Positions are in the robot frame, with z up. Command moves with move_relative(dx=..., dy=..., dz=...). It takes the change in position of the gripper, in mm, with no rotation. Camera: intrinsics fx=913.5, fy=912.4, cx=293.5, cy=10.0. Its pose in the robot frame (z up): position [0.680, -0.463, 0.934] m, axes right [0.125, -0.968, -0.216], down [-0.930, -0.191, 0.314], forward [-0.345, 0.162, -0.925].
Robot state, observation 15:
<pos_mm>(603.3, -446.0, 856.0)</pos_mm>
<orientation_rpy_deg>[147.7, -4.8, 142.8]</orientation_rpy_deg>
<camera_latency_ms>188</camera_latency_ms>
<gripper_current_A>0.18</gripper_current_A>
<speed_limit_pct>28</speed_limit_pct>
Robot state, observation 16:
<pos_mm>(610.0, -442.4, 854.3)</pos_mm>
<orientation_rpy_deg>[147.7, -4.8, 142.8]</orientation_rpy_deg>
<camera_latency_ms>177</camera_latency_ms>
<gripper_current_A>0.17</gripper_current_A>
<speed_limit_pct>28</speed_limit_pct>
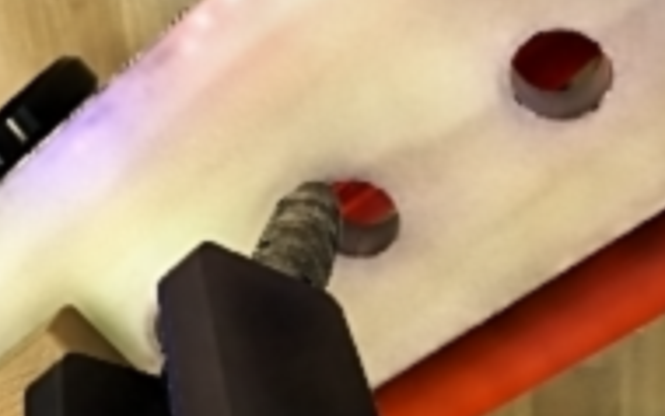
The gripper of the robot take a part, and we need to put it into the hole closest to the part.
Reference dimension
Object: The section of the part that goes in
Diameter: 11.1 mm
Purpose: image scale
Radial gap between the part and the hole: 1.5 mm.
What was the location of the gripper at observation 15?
(603.3, -446.0, 856.0)

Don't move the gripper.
move_relative(dx=0.0, dy=0.0, dz=0.0)

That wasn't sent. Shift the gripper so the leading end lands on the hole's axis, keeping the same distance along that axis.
move_relative(dx=-2.1, dy=-6.7, dz=0.0)
